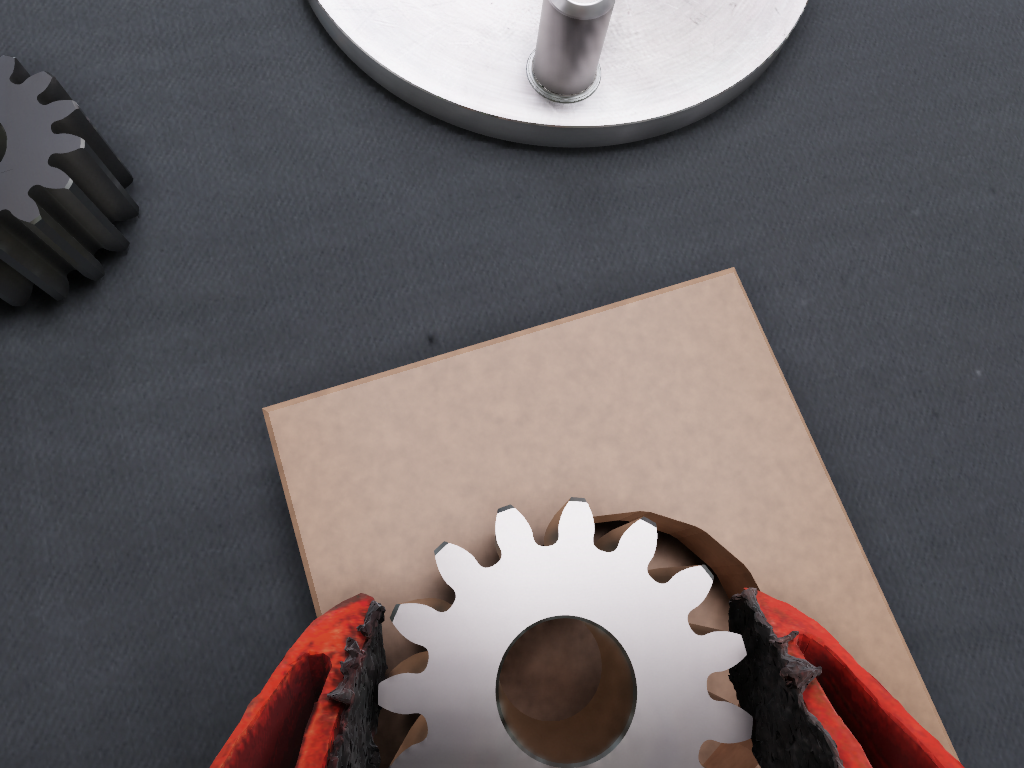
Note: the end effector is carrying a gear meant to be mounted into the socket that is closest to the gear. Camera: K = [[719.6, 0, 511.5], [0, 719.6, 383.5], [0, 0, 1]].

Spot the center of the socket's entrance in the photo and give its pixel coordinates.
(640, 660)
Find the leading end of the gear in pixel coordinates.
(549, 664)
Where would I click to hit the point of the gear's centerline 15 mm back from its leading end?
(558, 677)
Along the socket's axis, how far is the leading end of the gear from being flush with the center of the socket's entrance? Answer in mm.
Unclear from nearly end-on: probably 0 to 10 mm. A side view would help.
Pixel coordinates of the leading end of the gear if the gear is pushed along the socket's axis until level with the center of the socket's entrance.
(546, 662)
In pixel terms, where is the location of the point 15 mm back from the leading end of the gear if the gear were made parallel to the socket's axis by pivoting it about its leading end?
(564, 675)
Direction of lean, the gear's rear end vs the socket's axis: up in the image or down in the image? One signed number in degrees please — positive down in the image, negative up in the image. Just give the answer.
+0.9
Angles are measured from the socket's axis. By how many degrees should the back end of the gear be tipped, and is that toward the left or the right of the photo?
3.1°, toward the right.
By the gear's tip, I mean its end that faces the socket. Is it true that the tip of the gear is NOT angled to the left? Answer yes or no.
yes
